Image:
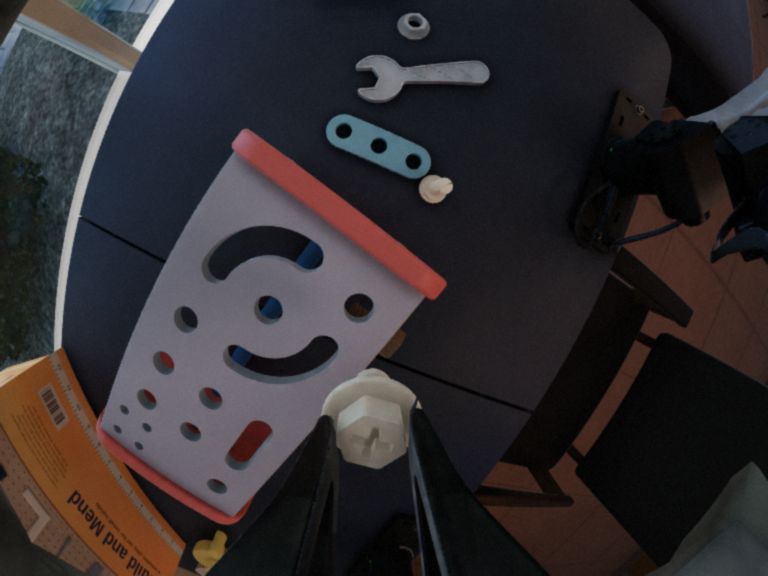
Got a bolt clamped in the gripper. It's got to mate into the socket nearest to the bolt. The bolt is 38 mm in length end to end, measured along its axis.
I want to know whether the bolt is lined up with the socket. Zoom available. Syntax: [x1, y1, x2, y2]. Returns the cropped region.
[250, 240, 510, 500]
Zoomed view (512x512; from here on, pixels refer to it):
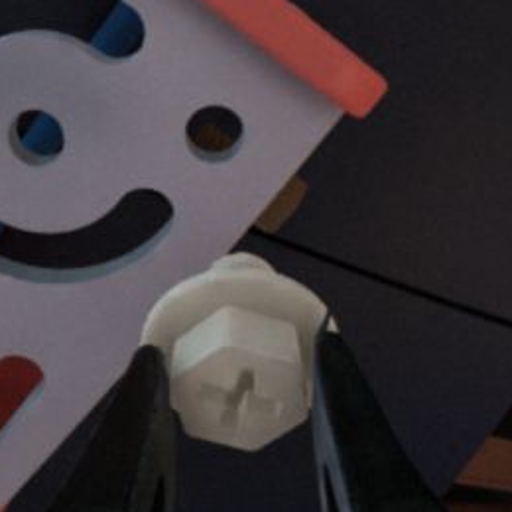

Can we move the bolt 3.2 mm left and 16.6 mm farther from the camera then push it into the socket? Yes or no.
No. That move goes the wrong way. Tilt the bolt's rear end 3° right, pivoting on its leading end. Shift the bolt 3.2 mm left and 16.6 mm closer to the camera. Then push it straight in.
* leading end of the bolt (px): (239, 278)
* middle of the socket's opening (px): (214, 134)
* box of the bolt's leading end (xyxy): [207, 250, 272, 305]
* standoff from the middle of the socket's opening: 46.7 mm
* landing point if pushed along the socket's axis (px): (231, 194)
